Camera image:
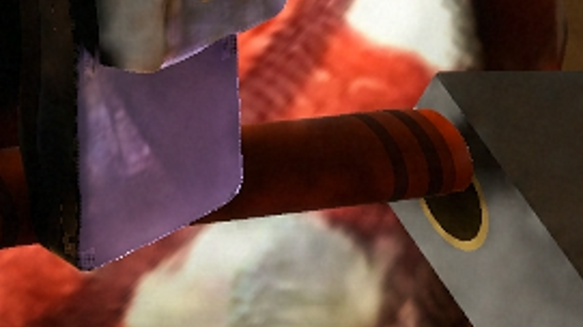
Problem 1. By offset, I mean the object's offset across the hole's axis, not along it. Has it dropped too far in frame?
No
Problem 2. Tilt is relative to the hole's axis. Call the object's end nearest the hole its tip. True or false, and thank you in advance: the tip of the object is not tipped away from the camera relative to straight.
False
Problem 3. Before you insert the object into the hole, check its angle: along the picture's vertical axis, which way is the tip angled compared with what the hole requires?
Up
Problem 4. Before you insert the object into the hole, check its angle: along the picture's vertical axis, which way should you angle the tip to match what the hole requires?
Down
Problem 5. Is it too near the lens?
Yes
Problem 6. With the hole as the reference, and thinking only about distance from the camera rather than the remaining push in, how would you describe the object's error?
Closer to the camera than the target
